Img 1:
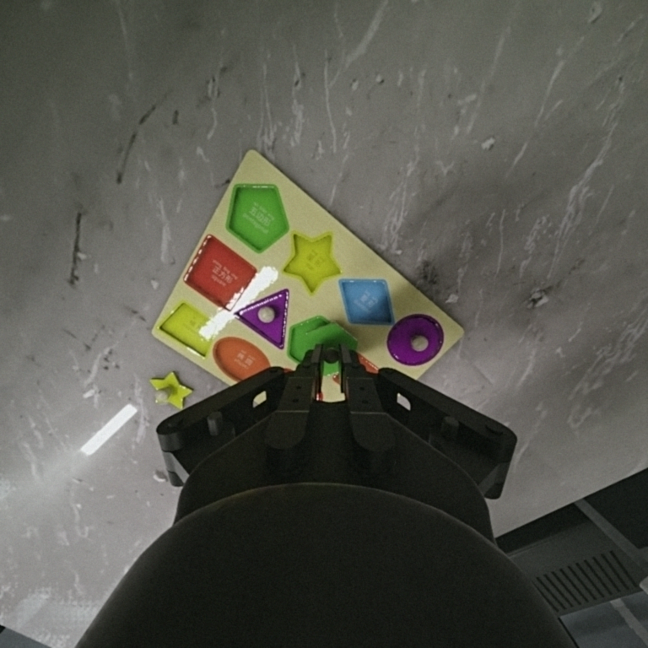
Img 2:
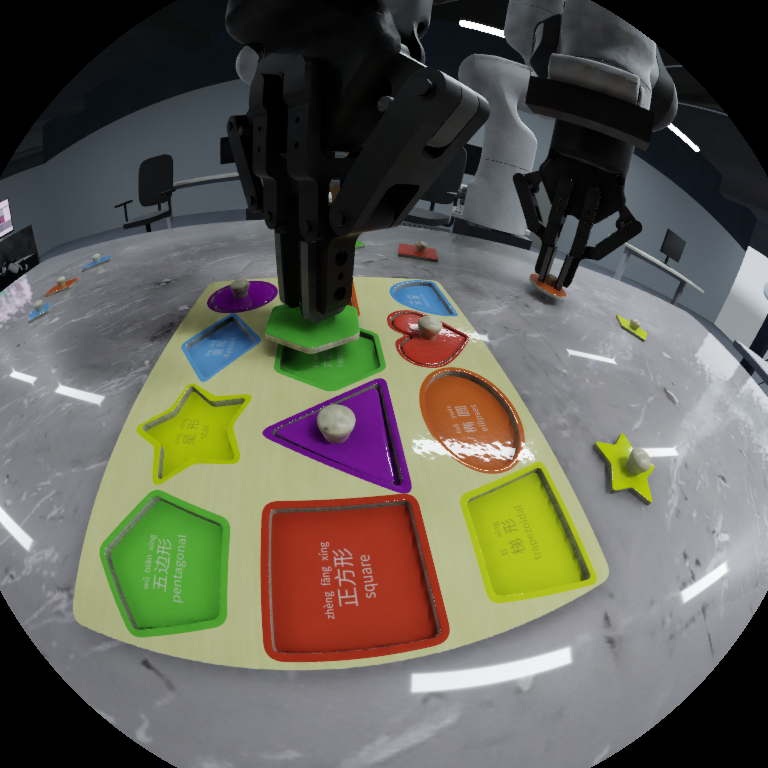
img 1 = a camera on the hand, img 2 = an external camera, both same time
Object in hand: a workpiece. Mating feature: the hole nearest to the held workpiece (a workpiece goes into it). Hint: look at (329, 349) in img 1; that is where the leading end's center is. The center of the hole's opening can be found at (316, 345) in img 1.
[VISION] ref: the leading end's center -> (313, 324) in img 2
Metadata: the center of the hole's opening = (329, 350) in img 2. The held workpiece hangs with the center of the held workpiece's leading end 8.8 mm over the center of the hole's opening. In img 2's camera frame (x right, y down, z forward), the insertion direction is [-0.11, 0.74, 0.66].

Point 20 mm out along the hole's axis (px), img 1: (314, 354)
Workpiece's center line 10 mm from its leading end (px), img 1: (329, 354)
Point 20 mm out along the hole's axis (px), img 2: (329, 314)
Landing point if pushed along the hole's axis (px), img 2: (314, 339)
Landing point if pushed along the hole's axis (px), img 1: (329, 345)
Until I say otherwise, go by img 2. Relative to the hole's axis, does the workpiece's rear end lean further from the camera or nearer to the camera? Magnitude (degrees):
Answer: Further, 0.4°
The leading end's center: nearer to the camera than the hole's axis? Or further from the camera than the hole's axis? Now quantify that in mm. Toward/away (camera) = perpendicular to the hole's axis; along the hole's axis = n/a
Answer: Further, 9.8 mm
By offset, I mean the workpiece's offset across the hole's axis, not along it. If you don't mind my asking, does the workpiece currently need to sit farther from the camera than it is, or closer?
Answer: closer
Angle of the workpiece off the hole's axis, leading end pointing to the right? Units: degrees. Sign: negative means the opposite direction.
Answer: -0.8
